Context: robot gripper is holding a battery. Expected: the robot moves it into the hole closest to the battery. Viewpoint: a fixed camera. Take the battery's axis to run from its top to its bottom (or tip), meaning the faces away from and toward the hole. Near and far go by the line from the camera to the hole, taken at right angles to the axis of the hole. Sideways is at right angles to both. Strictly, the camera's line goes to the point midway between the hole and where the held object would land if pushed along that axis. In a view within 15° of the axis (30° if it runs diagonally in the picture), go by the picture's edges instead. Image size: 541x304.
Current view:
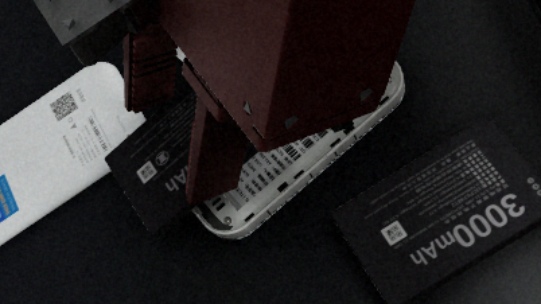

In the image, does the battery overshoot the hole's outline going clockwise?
Yes.

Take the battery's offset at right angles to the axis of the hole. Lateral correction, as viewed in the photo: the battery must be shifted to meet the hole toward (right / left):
Right

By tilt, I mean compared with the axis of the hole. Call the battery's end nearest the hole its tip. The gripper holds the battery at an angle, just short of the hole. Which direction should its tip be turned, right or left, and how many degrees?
Left, 7 degrees

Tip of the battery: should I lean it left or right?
Left.
